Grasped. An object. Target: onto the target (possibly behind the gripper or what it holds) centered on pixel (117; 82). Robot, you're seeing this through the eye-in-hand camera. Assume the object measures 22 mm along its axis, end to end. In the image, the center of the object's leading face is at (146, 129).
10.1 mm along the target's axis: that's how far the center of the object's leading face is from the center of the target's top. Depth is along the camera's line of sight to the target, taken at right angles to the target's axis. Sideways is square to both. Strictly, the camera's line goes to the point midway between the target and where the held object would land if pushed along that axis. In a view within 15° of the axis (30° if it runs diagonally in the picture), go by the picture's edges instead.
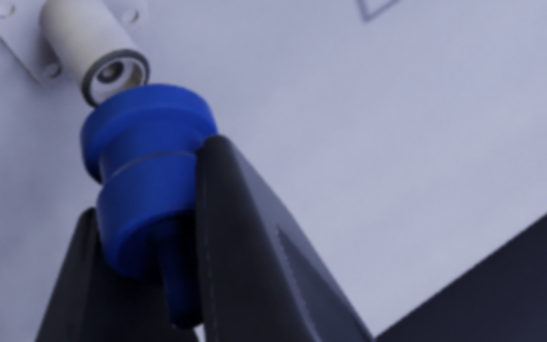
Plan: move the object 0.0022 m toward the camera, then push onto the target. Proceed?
No. That move goes the wrong way. Swing the object's tail end 16° right, pivoting on its leading end. Move the object 0.0022 m away from the camera. Then guide it straight on.
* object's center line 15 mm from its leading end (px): (175, 252)
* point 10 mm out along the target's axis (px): (156, 137)
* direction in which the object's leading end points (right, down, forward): [-0.17, -0.68, 0.71]
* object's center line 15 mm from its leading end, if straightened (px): (217, 231)
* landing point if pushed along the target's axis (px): (107, 73)
